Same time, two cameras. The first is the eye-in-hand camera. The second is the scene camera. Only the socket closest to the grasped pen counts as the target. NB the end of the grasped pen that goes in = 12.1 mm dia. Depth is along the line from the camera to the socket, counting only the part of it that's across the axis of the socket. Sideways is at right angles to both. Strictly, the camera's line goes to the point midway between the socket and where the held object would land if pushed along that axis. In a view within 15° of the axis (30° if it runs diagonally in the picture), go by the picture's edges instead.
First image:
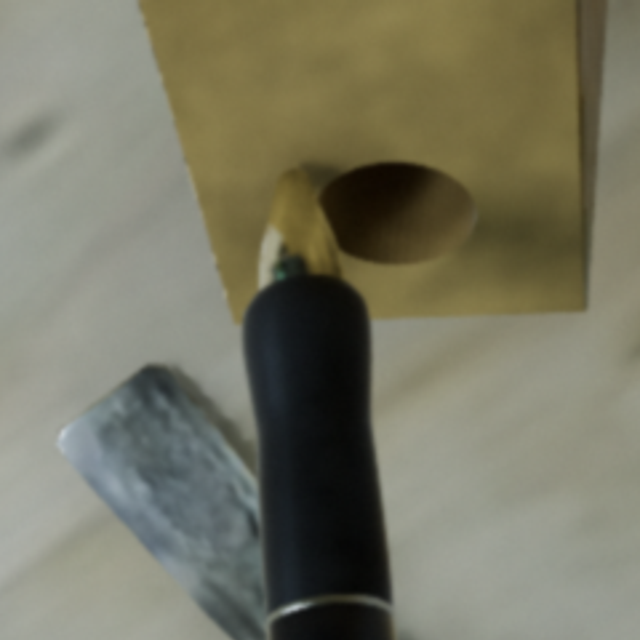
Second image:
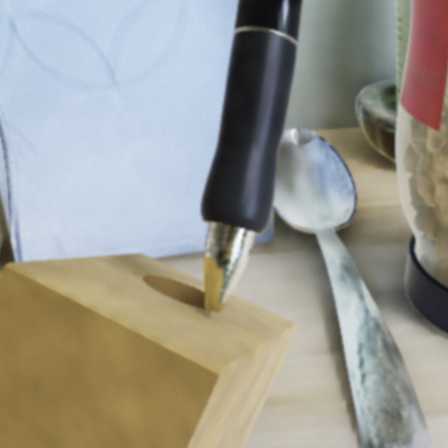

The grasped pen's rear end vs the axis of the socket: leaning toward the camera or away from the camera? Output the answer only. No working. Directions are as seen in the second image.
Away

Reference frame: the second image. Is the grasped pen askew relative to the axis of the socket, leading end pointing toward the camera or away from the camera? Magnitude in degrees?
Toward, 9°

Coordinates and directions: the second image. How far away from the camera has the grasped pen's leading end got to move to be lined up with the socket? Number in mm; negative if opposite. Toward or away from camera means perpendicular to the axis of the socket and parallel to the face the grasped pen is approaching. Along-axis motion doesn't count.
10

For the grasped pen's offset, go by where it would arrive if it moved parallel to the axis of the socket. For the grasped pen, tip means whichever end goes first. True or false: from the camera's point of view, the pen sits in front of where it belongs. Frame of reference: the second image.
True

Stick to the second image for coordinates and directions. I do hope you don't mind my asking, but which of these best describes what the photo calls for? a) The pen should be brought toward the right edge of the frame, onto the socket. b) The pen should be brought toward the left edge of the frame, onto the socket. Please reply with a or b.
b

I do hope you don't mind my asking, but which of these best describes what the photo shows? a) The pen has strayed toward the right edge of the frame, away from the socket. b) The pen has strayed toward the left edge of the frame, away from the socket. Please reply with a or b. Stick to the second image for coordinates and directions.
a
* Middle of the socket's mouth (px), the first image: (394,215)
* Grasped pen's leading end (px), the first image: (292,176)
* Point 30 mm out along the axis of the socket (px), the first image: (366,475)
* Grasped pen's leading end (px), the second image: (212,310)
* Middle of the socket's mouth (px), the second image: (182,292)
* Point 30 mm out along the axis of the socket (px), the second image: (236,133)
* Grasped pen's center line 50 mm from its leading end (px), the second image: (267,22)
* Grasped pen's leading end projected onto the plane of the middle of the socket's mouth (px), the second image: (210,317)
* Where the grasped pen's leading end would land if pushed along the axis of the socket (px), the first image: (293,166)

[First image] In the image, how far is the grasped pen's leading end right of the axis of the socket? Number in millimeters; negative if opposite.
-10
